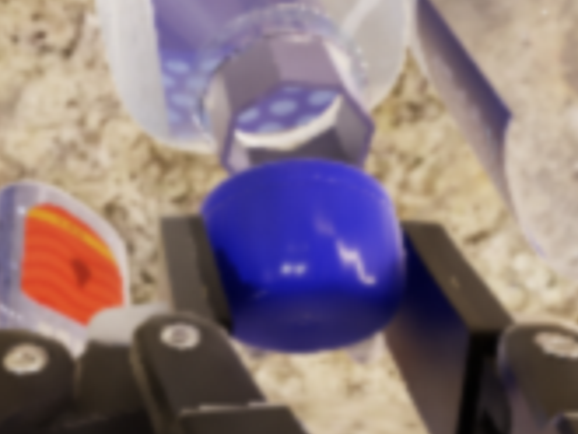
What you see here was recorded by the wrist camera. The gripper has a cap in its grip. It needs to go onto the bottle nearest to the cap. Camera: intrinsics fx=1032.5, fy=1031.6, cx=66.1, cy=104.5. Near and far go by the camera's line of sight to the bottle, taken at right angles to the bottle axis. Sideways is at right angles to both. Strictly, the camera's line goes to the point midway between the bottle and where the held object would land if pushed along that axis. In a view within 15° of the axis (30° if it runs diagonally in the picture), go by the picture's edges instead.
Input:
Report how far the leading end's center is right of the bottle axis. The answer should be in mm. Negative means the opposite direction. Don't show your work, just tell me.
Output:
-3.8
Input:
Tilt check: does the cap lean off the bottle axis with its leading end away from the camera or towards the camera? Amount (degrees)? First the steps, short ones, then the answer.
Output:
If it were straight, the cap would be seen about 37° from end-on
It's seen about 60° from end-on
Its rear end leans 60 - 37 = 23° away from the camera, so its leading end points towards the camera
So: towards, 23 deg
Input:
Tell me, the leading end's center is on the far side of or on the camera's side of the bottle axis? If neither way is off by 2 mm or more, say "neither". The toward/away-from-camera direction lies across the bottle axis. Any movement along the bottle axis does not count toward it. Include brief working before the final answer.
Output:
Leading end at (292, 207), bottle at (297, 146)
Gap along the axis ≈ 10.2 mm
Pushed straight on, it lands at (281, 172)
Its miss has a component of 20.9 px away from the camera
Scale that way ≈ 4.83 px/mm
Offset = 20.9 / 4.83 = 4.3 mm
So: far side
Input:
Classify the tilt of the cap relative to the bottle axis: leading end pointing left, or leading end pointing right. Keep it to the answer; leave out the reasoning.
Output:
right
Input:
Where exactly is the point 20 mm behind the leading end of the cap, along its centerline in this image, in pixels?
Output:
(305, 320)
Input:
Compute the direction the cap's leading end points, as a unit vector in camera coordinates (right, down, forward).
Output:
[0.03, -0.81, 0.59]
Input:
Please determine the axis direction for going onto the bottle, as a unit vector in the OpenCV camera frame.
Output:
[0.01, -0.50, 0.87]
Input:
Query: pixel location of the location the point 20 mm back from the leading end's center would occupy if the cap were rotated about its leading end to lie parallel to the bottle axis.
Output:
(317, 286)
